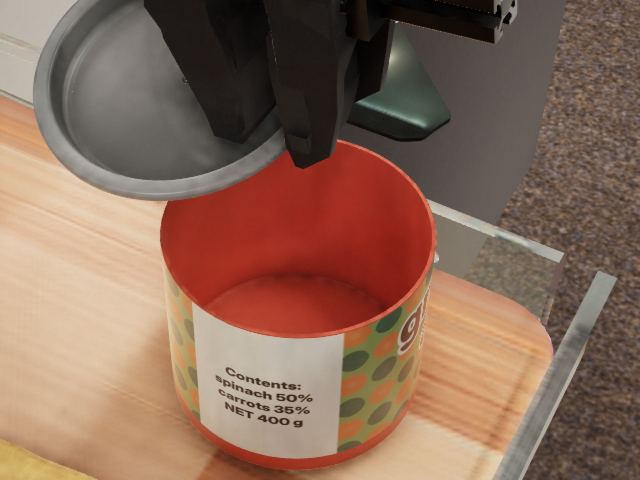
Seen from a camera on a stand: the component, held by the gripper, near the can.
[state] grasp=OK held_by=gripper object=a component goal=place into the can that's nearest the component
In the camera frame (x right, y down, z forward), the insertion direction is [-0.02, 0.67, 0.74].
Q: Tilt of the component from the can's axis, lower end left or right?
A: right
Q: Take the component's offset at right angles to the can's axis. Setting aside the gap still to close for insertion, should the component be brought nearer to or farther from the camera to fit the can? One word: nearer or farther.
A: nearer
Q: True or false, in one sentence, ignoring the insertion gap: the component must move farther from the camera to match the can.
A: False, it must not move farther from the camera.
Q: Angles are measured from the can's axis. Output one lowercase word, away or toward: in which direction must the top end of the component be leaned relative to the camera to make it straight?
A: away
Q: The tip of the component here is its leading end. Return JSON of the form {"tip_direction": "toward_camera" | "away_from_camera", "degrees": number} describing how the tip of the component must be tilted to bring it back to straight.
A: {"tip_direction": "toward_camera", "degrees": 12}
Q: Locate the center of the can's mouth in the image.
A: (298, 228)
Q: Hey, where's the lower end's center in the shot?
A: (186, 84)
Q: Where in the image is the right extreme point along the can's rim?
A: (431, 225)
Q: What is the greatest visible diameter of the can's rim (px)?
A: 266 px
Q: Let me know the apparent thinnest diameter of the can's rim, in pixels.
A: 195 px
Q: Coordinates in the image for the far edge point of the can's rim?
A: (292, 136)
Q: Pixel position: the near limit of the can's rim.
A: (305, 334)
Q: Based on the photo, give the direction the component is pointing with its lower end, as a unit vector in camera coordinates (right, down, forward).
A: [0.15, 0.49, 0.86]
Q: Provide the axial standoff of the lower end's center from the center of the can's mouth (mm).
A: 29.0 mm
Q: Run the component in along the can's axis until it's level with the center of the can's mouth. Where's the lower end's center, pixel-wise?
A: (193, 177)
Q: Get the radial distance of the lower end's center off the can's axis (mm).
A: 30.1 mm
